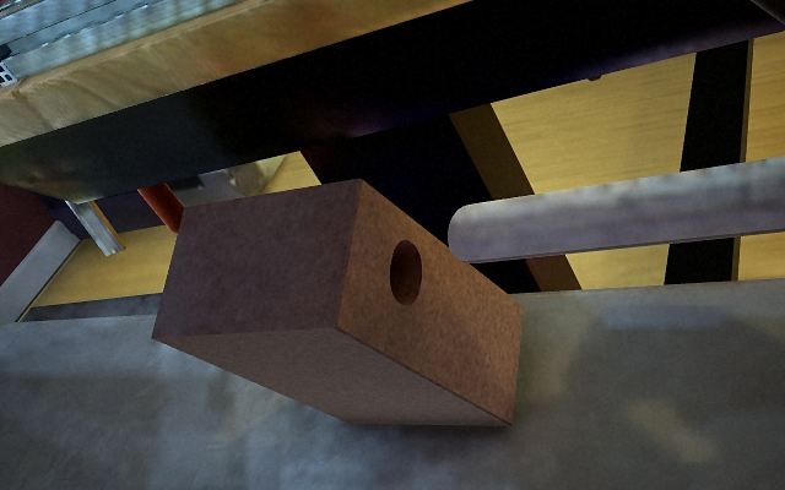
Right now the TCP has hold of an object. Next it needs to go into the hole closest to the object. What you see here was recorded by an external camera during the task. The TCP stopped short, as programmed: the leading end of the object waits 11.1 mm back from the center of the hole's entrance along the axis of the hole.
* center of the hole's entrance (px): [406, 273]
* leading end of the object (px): [454, 236]
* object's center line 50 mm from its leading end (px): [718, 202]
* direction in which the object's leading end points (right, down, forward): [-0.77, 0.10, 0.63]
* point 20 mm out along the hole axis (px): [498, 264]
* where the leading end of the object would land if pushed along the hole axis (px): [405, 241]

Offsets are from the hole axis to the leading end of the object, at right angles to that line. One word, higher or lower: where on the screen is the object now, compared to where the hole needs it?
higher

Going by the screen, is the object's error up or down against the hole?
The error is up on the screen.

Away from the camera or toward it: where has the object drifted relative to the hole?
Away from it

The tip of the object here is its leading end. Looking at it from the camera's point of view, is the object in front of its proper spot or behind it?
behind

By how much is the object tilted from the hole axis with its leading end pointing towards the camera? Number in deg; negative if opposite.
-6
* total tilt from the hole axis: 6 deg
